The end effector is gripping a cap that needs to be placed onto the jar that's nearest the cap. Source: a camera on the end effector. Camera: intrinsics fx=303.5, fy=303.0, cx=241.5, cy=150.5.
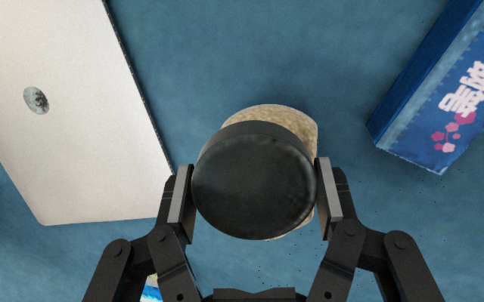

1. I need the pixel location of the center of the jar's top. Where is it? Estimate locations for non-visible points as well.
(256, 207)
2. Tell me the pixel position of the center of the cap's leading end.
(254, 173)
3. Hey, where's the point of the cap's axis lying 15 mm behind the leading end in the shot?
(253, 188)
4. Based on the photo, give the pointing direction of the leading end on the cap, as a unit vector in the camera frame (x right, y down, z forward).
[0.05, -0.45, 0.89]
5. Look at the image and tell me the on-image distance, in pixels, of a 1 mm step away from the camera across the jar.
1.2
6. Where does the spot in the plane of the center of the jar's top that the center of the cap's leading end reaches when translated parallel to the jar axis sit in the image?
(256, 167)
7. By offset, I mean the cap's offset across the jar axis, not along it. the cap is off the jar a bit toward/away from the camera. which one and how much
toward, 28.0 mm
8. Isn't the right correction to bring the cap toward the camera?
No
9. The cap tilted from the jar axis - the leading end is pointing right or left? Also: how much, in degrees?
left, 11°
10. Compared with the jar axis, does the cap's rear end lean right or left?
right
